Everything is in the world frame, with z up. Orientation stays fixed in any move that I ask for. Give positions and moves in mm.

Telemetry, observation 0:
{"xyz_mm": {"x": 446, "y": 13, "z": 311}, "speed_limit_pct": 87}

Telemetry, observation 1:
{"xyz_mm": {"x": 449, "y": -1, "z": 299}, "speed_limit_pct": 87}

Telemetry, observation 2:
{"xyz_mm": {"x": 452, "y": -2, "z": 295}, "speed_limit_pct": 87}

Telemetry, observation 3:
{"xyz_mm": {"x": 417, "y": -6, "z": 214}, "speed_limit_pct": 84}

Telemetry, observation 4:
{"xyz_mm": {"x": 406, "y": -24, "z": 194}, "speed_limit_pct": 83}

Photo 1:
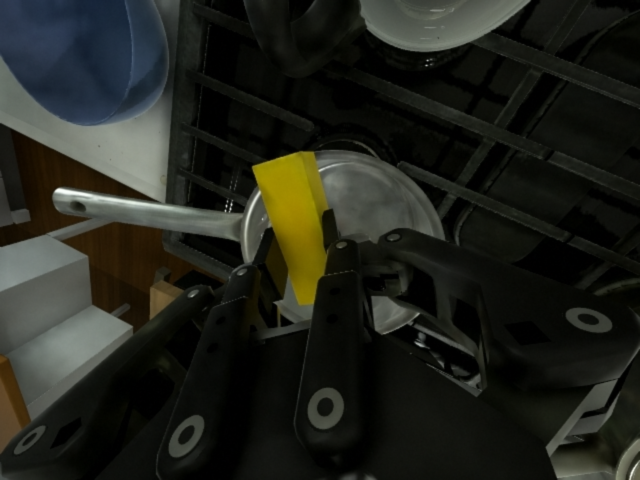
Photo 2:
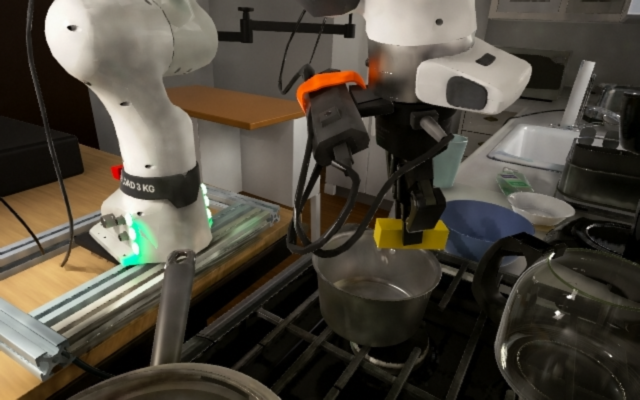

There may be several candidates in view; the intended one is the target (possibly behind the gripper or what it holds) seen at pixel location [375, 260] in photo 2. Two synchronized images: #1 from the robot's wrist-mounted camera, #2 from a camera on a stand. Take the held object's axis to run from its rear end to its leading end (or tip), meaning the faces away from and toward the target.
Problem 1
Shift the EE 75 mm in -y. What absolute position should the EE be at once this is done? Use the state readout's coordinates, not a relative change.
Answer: {"x": 406, "y": -99, "z": 194}
